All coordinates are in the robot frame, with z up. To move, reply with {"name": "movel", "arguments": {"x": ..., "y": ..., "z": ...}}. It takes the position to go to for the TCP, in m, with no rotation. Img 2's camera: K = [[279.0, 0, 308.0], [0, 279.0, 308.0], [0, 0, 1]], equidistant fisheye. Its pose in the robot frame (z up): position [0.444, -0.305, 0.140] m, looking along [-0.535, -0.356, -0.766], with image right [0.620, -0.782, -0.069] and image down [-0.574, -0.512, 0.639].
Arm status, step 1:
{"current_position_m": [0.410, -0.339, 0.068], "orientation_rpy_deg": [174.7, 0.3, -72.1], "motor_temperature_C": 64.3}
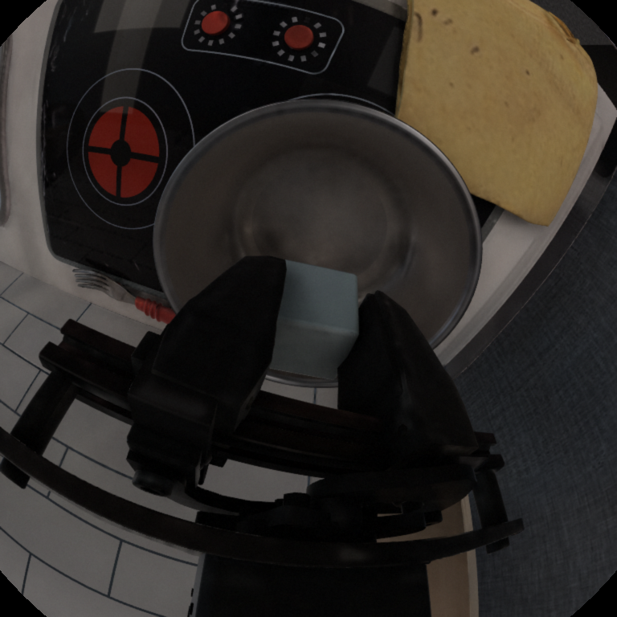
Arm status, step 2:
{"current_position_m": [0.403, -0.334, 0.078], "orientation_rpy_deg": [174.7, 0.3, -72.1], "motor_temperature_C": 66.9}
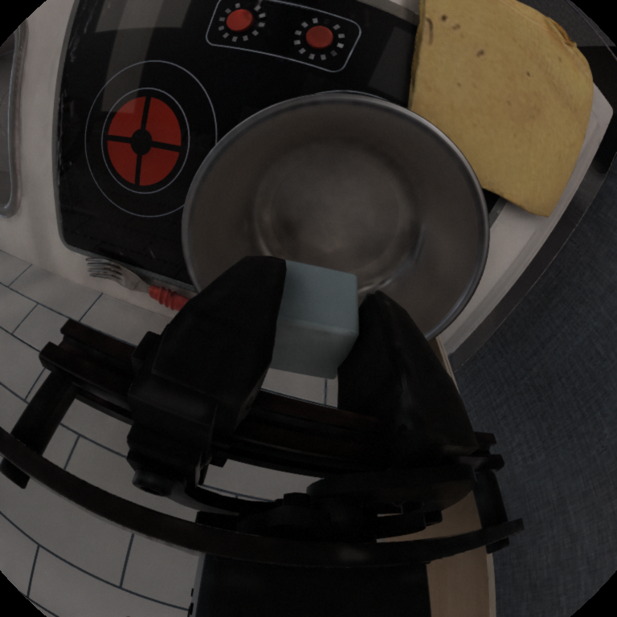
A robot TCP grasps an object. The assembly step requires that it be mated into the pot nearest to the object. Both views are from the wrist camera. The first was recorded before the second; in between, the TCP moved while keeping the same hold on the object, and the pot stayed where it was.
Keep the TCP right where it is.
{"name": "movel", "arguments": {"x": 0.403, "y": -0.334, "z": 0.078}}
